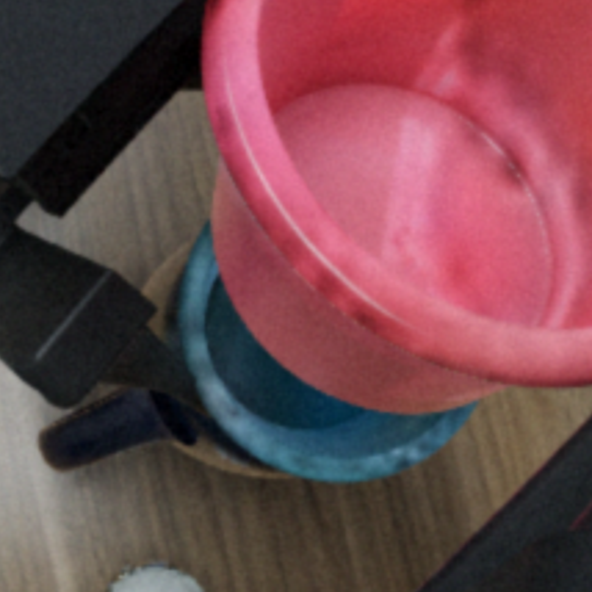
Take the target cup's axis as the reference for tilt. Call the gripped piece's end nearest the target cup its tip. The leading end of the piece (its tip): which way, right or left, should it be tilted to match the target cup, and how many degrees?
Right, 2.7°

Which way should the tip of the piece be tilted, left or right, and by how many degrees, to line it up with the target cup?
Right, 2.7 degrees

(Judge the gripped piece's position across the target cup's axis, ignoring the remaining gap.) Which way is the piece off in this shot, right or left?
It's off to the left.

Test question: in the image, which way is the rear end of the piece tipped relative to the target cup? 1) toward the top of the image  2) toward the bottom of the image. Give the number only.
1

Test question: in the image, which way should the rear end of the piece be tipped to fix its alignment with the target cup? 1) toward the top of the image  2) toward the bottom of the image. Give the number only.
2

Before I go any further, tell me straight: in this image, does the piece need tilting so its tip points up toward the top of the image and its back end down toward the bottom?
Yes

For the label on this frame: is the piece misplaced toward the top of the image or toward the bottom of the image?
Top
